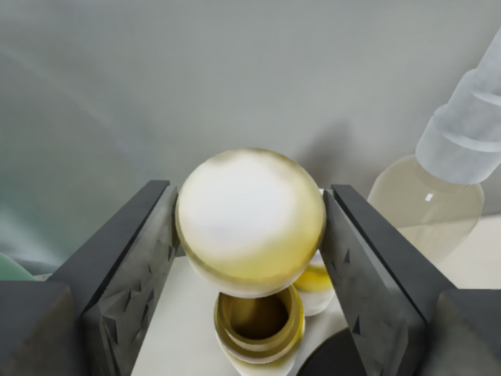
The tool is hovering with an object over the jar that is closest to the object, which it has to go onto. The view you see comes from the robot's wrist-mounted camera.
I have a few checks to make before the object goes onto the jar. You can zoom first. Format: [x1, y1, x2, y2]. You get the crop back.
[100, 136, 340, 376]
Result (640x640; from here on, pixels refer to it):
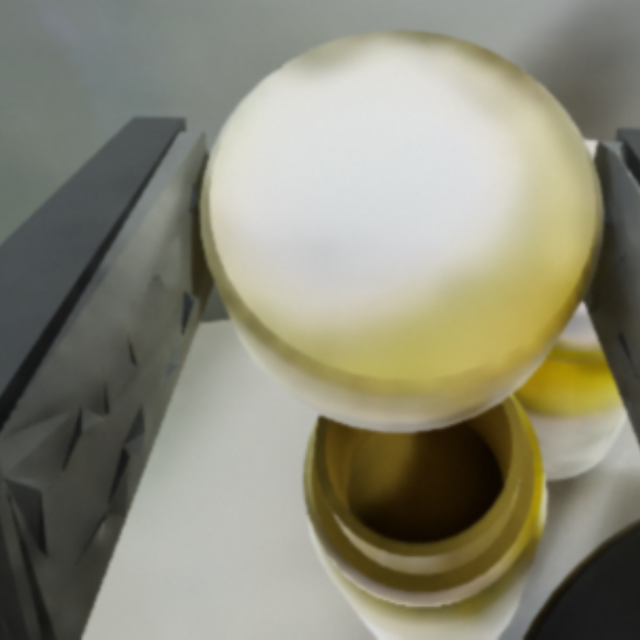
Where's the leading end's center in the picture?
x=398, y=252
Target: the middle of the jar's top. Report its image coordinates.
x=418, y=440
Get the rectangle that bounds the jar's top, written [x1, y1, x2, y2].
[315, 341, 524, 556]
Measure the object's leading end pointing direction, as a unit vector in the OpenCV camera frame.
[-0.03, 0.49, 0.87]
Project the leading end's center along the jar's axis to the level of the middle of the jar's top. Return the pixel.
x=417, y=398
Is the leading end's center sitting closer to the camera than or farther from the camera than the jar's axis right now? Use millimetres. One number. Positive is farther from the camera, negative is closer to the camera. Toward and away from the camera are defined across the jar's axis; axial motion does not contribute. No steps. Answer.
5
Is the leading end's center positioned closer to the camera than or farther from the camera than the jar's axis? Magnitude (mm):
farther, 5 mm
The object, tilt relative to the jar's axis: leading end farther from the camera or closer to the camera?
farther
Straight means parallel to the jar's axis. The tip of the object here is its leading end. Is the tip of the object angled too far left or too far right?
Too far left
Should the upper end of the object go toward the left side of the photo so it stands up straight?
Yes
